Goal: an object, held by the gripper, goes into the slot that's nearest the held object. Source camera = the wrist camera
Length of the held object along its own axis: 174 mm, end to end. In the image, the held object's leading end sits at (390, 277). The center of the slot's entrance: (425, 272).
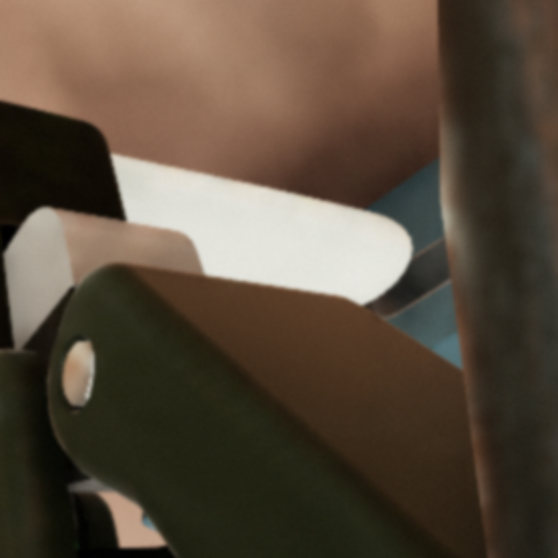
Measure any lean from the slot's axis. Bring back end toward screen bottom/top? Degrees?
Toward screen top, 16°
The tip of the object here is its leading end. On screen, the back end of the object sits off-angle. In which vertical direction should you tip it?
Up
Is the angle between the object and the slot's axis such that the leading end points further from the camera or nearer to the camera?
Further
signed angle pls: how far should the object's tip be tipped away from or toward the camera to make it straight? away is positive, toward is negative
-8°
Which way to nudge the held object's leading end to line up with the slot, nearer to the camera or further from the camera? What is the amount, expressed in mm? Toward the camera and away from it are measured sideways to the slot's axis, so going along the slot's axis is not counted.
Further, 3 mm
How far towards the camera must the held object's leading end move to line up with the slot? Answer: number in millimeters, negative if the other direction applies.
-3
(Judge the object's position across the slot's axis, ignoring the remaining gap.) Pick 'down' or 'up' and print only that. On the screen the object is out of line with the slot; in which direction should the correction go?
up
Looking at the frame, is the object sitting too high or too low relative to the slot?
Too low
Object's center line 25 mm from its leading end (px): (280, 246)
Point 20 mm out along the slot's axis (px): (351, 215)
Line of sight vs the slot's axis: 50°
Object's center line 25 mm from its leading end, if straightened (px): (291, 203)
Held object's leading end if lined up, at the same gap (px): (396, 249)
